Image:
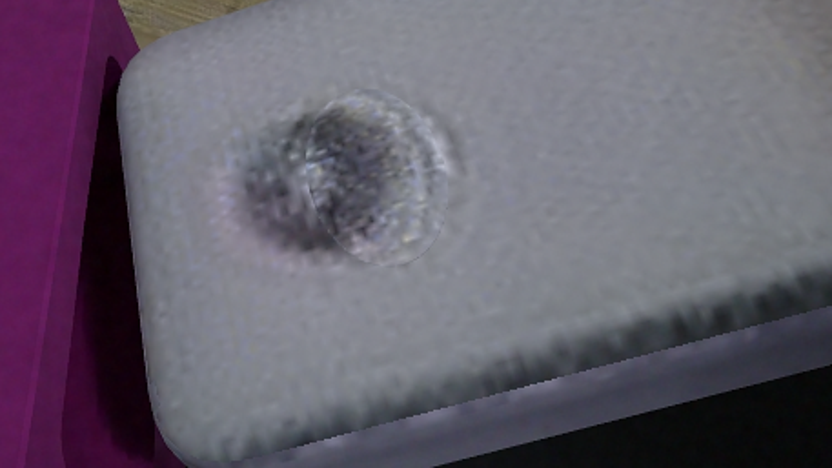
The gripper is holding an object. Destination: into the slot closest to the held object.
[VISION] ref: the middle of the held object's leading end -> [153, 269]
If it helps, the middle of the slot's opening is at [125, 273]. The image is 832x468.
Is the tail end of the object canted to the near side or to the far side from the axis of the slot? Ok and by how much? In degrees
Far side, 1.4 deg
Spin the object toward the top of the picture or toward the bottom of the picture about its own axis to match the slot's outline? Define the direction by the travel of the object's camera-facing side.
Up
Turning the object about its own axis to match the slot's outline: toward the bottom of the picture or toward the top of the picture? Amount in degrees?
Up, 11.1 deg
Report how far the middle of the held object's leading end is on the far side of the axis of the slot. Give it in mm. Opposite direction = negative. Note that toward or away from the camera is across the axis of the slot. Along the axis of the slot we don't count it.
0
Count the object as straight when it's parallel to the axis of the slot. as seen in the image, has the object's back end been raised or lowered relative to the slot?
it's been raised.
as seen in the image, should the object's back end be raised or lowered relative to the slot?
it should be lowered.
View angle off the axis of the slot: 71.8 deg
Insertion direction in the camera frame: [-0.97, 0.20, 0.16]
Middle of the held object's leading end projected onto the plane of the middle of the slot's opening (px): [125, 275]
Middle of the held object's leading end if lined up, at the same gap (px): [153, 267]
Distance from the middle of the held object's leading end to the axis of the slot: 0 mm
